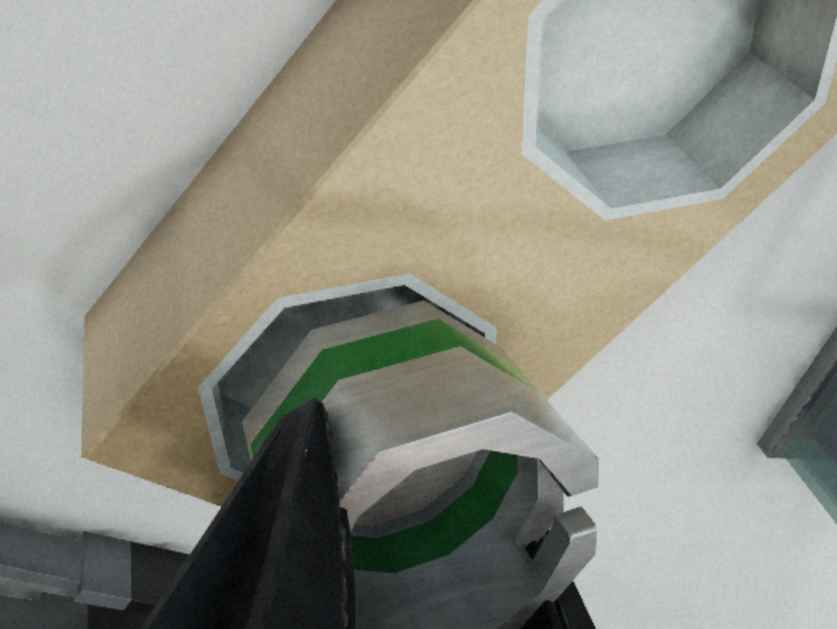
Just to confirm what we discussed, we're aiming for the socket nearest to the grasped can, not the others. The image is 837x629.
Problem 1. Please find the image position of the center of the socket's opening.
(356, 401)
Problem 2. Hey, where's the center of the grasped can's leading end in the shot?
(381, 427)
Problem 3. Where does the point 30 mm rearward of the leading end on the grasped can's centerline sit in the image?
(456, 557)
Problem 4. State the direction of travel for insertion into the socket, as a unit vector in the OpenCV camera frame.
[-0.25, -0.60, 0.76]
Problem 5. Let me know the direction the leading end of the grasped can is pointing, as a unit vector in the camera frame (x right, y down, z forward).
[-0.34, -0.46, 0.82]
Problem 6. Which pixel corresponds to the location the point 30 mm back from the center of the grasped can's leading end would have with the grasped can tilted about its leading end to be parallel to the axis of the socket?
(434, 587)
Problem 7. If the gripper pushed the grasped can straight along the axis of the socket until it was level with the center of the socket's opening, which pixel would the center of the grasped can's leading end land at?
(371, 396)
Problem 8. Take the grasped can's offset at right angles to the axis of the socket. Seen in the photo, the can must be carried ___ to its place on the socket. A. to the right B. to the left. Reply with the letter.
B
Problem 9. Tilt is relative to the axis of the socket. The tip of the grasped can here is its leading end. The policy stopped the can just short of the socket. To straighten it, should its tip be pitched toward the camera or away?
Its tip should be pitched toward the camera.
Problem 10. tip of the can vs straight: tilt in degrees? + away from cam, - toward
+8°
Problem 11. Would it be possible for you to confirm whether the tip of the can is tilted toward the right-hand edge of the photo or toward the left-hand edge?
It is tilted toward the left-hand edge.
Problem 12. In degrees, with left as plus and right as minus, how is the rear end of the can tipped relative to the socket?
-7°
